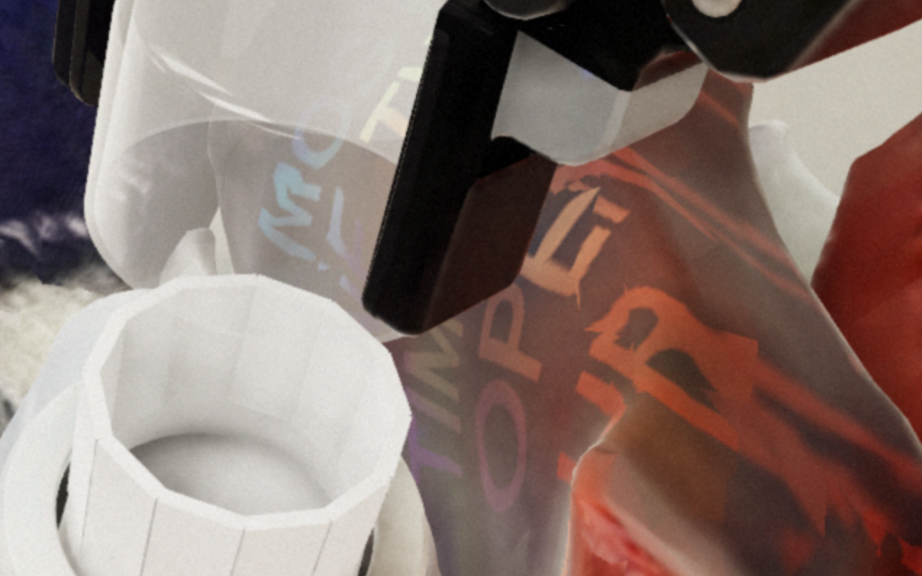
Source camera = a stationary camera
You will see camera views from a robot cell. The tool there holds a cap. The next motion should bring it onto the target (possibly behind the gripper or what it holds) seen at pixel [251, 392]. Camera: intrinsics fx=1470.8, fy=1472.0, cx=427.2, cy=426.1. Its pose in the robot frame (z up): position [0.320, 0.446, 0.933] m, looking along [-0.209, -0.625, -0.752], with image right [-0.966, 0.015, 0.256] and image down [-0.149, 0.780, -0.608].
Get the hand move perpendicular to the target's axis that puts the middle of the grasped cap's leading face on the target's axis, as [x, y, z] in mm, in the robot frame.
[0.2, 12.6, 0.0]
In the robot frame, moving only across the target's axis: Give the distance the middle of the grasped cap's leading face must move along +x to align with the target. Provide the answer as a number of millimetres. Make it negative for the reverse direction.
0.2
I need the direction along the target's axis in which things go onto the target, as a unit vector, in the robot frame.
[0.00, 0.00, -1.00]
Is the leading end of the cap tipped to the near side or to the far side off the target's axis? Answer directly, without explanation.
Near side
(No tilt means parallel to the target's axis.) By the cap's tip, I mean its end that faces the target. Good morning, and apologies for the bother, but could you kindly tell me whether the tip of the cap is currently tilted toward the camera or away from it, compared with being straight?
Toward
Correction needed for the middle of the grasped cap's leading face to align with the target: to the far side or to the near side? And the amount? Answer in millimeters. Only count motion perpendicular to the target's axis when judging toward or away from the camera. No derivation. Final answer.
Near side, 12.5 mm
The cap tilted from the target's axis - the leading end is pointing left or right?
Right
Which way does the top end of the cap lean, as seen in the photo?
Left
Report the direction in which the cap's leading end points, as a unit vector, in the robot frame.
[-0.02, 0.15, -0.99]
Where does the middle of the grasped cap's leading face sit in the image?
(282, 223)
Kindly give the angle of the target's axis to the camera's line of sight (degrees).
40.3°
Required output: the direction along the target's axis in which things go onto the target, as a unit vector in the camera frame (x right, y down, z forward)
[-0.26, 0.61, 0.75]
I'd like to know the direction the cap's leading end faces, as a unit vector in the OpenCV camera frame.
[-0.23, 0.72, 0.65]
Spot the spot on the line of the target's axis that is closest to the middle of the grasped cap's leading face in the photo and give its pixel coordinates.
(275, 301)
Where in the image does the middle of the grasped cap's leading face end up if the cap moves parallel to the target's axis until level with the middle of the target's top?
(258, 316)
